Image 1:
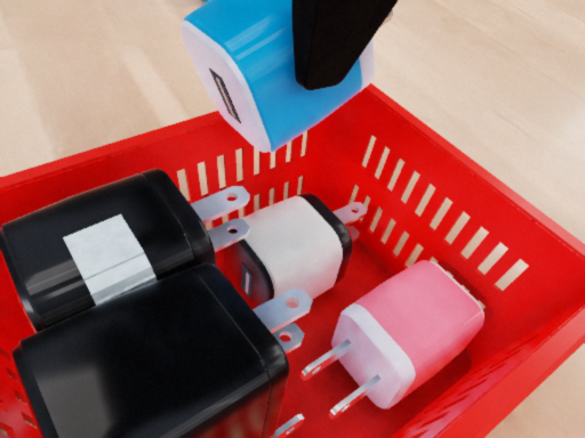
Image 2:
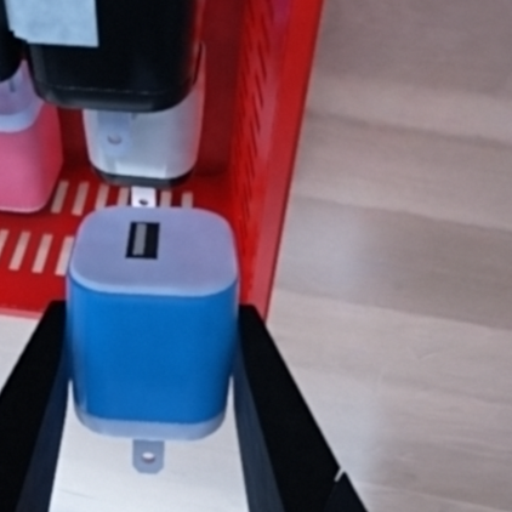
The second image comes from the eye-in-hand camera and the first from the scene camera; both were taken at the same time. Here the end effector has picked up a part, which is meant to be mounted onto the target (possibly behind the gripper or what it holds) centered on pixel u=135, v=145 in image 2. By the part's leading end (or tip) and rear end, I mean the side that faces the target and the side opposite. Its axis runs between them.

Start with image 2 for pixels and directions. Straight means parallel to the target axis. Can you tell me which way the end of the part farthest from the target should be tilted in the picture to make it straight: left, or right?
Left
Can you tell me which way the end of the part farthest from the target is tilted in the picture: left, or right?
Right
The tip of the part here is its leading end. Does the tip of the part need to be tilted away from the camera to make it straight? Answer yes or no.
no
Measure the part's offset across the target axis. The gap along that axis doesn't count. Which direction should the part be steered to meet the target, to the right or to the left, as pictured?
It should be steered to the left.
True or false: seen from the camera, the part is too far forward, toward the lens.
False
